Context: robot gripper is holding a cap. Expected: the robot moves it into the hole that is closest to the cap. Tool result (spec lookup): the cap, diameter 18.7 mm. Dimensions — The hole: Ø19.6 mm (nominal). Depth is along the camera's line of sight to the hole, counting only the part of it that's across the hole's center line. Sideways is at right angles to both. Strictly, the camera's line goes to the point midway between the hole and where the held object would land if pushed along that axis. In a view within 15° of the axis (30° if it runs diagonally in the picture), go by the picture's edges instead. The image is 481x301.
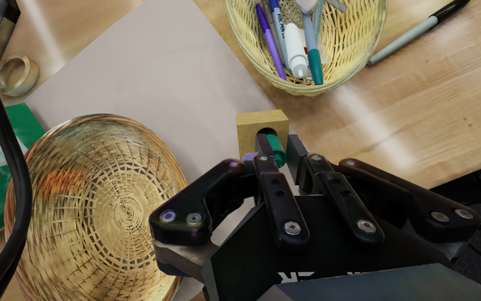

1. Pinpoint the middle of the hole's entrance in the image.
[266, 138]
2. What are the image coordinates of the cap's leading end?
[269, 144]
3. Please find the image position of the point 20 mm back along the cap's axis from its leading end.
[273, 154]
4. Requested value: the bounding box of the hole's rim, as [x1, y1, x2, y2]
[255, 127, 277, 148]
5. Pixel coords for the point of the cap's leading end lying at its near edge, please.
[265, 134]
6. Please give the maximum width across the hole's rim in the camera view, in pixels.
23
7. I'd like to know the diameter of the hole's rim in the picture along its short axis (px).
21
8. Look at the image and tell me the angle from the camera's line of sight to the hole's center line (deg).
23
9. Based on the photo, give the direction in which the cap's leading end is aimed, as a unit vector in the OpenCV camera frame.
[-0.04, -0.41, 0.91]
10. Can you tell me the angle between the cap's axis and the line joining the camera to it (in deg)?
25
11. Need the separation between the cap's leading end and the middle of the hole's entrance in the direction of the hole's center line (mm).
0
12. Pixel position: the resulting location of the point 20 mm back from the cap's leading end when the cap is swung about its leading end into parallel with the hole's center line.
[273, 154]
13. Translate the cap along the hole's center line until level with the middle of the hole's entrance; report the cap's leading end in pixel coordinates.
[269, 144]
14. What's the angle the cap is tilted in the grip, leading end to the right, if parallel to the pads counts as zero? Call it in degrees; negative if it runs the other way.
-1
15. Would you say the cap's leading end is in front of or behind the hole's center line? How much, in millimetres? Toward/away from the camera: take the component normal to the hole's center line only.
6 mm behind
